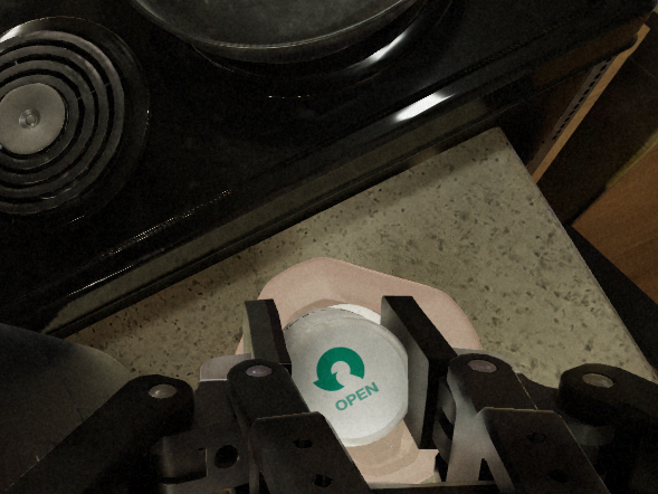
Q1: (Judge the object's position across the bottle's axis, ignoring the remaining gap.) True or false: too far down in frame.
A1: True

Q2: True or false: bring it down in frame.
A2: False

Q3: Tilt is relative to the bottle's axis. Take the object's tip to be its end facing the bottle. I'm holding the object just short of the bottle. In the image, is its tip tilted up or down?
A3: Up

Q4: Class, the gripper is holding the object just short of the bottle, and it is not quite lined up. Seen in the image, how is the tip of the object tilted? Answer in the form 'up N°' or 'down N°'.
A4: up 16°

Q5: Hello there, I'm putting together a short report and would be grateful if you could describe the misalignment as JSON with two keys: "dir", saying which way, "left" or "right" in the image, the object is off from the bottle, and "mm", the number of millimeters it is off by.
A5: {"dir": "left", "mm": 4}

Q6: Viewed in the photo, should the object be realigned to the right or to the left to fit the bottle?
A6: Right

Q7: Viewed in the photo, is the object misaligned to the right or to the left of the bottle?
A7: Left

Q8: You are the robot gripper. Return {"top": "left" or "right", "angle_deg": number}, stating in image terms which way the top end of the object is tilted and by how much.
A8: {"top": "right", "angle_deg": 11}

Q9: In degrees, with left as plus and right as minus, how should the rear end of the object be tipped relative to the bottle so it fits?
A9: +11°
